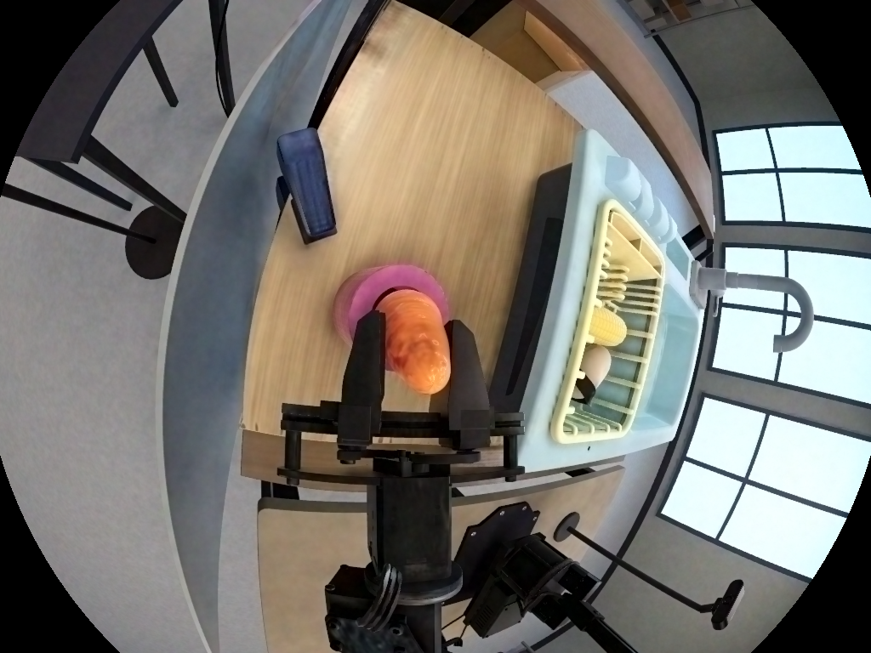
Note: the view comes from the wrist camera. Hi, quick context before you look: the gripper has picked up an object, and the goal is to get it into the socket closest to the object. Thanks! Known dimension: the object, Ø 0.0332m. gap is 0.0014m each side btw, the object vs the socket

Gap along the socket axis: 17.1 mm
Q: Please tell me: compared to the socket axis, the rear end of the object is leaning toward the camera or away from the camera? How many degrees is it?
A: Toward, 9 degrees
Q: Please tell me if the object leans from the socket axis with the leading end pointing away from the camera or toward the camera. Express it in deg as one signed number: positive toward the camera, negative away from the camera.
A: -9
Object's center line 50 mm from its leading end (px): (427, 371)
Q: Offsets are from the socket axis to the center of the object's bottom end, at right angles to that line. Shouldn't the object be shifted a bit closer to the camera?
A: No
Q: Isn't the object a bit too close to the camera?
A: Yes
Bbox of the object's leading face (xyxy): [372, 289, 436, 349]
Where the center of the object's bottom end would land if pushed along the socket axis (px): (392, 316)
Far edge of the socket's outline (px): (430, 326)
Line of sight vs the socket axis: 23 degrees
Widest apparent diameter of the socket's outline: 66 px
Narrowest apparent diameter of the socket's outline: 60 px
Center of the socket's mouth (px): (402, 318)
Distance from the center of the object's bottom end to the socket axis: 5.6 mm
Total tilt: 19 degrees
